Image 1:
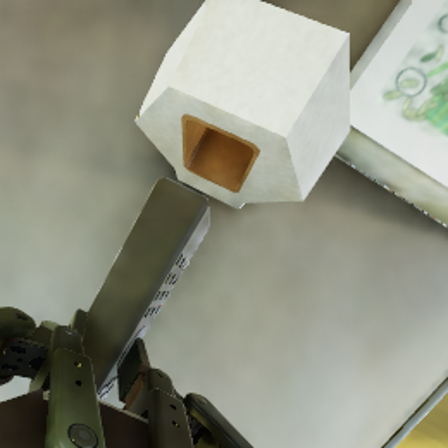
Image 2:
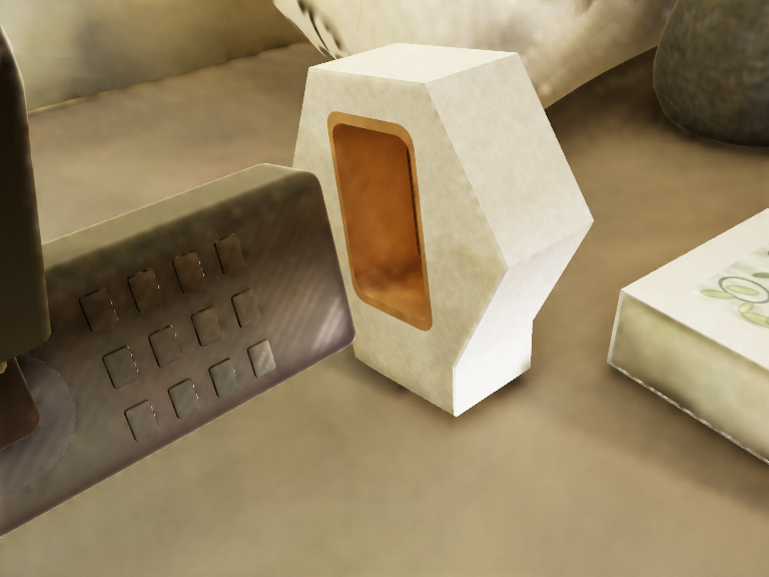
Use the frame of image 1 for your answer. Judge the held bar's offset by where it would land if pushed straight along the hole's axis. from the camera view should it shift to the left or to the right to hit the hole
to the right

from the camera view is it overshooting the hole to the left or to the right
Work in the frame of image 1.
to the left

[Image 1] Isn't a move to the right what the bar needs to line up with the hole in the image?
Yes

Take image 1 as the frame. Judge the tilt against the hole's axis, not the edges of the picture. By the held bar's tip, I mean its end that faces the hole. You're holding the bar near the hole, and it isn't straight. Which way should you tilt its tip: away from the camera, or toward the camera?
away

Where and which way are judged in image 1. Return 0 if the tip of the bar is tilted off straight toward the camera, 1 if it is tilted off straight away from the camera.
0
